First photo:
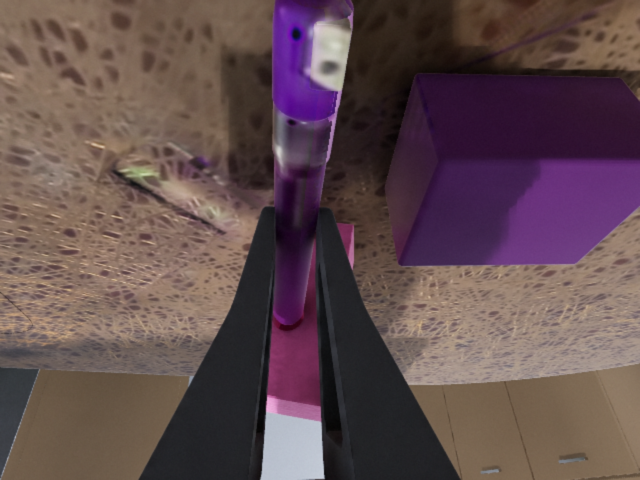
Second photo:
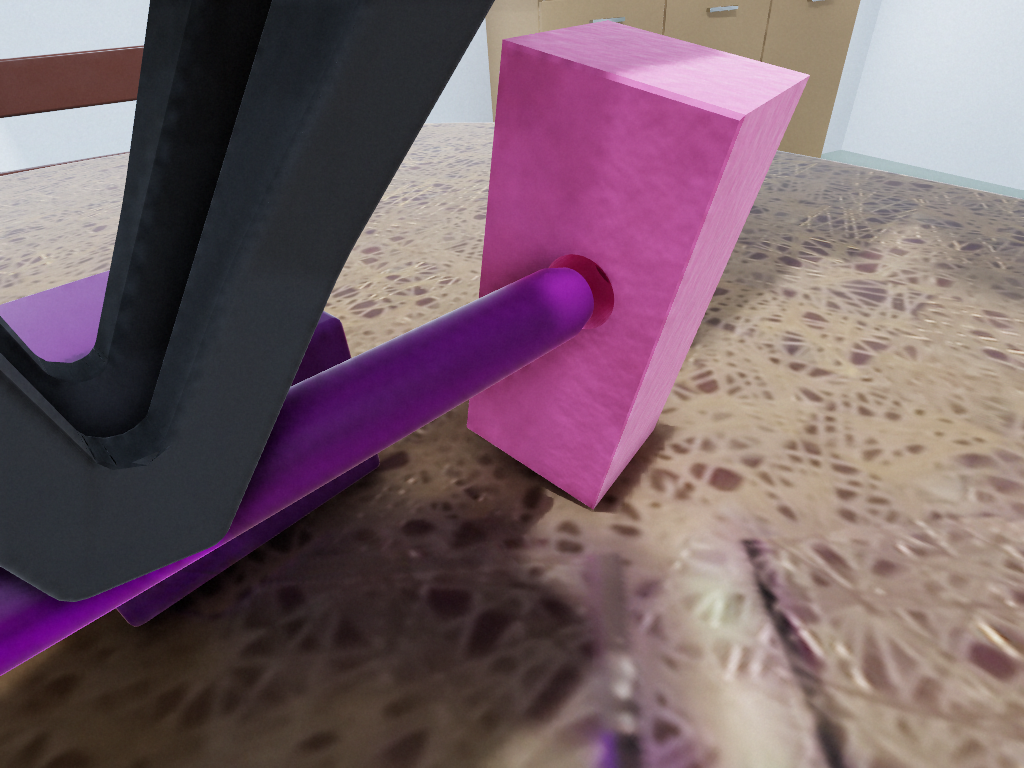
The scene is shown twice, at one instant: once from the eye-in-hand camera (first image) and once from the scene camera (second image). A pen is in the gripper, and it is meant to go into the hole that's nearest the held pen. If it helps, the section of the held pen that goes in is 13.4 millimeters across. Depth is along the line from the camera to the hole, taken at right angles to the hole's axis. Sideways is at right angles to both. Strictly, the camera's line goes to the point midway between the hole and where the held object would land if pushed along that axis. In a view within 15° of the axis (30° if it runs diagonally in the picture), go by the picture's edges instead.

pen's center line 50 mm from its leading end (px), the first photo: (292, 254)

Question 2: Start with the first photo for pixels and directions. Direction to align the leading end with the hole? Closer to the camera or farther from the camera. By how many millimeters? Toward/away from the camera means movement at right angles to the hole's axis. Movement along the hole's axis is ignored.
farther, 0.2 mm

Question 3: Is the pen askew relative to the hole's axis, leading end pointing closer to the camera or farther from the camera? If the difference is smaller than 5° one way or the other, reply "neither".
neither

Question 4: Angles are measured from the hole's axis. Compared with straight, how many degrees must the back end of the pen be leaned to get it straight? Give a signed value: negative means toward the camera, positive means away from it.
+4°
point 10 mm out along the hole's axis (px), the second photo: (548, 316)
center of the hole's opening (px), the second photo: (578, 293)
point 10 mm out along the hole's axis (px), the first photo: (284, 305)
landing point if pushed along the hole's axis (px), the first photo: (288, 315)
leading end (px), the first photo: (287, 313)
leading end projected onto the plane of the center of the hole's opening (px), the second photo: (576, 291)
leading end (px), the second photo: (570, 296)
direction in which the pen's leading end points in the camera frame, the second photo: [0.72, -0.43, 0.54]

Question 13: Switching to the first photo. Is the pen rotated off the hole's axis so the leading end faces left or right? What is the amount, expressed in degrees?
left, 9°

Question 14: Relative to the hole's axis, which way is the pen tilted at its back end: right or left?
right
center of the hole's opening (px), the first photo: (287, 315)
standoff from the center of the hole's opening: 2.2 mm

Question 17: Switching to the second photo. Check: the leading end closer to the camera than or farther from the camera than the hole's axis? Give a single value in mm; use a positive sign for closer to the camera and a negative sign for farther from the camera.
-0.2
